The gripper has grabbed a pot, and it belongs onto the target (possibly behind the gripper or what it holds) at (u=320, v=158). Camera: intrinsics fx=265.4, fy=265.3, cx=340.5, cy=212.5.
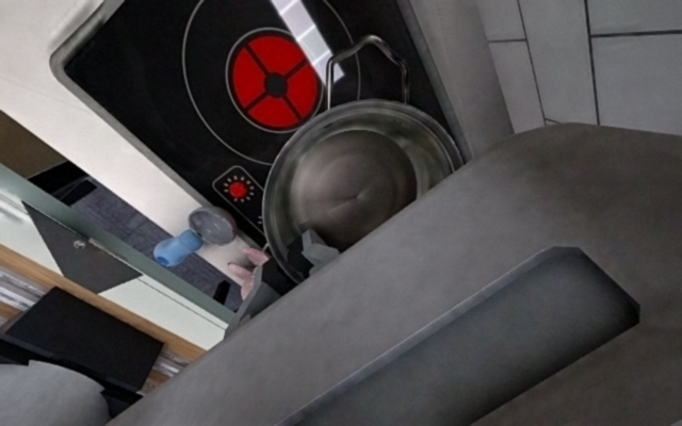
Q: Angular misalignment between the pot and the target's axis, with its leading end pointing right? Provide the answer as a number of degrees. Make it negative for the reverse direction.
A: -8

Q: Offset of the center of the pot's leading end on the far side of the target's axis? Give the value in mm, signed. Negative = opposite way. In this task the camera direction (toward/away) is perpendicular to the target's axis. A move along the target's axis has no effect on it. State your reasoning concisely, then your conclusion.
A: Leading end at (356, 197), target at (320, 158)
Gap along the axis ≈ 53.6 mm
Pushed straight on, it lands at (346, 163)
Its miss has a component of 9.8 px away from the camera
Scale that way ≈ 1.29 px/mm
Offset = 9.8 / 1.29 = 7.6 mm
So: 7.6

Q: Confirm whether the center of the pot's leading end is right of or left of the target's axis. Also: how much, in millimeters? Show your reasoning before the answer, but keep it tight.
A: Leading end at (356, 197), target at (320, 158)
Gap along the axis ≈ 53.6 mm
Pushed straight on, it lands at (346, 163)
Its miss has a component of 23.9 px right
Scale that way ≈ 1.36 px/mm
Offset = 23.9 / 1.36 = 17.6 mm
So: Right, 17.6 mm

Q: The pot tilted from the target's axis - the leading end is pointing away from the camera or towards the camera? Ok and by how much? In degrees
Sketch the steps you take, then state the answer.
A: Leading end at (356, 197)
30 mm back along its center line: (372, 214)
If it were straight, that would be at (365, 226)
The difference has a component of 9.9 px towards the camera
At about 1.74 px/mm, that's 9.9 / 1.74 = 5.7 mm
Its back end leans asin(5.7 / 30) = 11° that way, so its leading end points away from the camera
So: Away, 11°

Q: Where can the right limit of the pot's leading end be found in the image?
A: (421, 181)

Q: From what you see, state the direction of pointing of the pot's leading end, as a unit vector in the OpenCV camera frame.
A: [-0.20, -0.32, 0.93]

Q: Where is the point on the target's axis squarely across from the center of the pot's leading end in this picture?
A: (323, 191)
